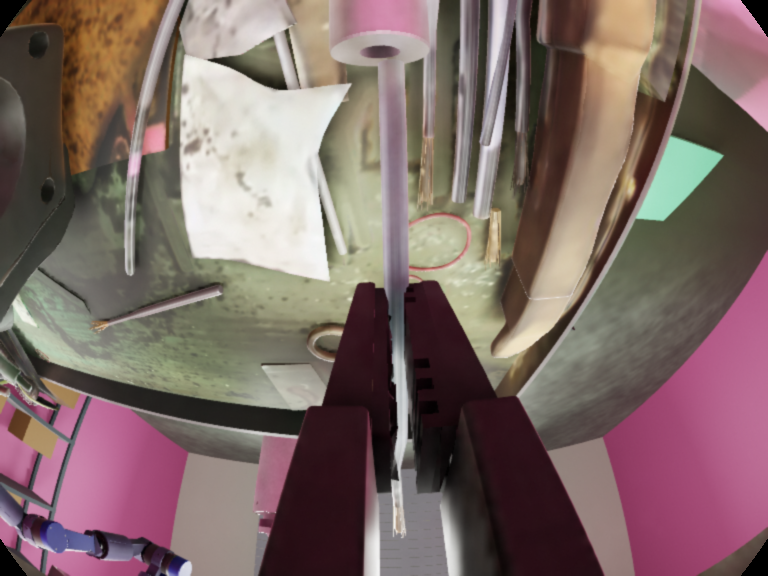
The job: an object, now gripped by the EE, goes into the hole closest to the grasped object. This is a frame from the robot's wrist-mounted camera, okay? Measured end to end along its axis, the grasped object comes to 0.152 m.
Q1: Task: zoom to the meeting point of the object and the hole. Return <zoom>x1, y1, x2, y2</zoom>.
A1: <zoom>310, 40, 500, 230</zoom>
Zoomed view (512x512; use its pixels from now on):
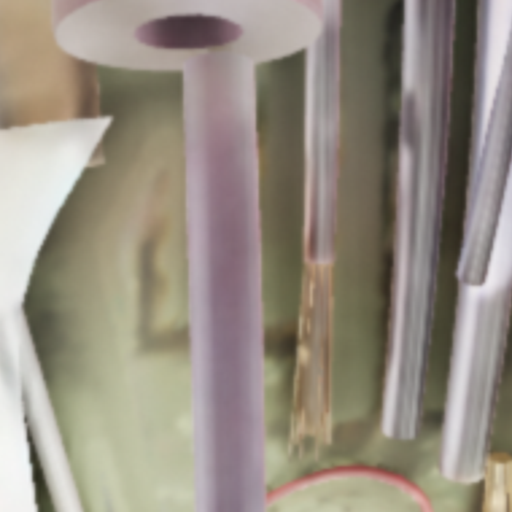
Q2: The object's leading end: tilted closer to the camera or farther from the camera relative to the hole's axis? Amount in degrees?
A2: Farther, 1°
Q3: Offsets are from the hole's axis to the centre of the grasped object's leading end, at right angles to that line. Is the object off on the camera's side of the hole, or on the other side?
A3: the other side
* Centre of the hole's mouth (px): (188, 32)
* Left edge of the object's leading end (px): (182, 64)
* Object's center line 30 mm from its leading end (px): (232, 479)
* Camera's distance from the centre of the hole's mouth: 6.2 cm
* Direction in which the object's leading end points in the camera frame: [-0.03, -0.93, -0.36]
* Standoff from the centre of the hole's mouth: 1.9 mm
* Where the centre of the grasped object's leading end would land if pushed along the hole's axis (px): (217, 39)
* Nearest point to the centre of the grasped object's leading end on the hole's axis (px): (189, 57)
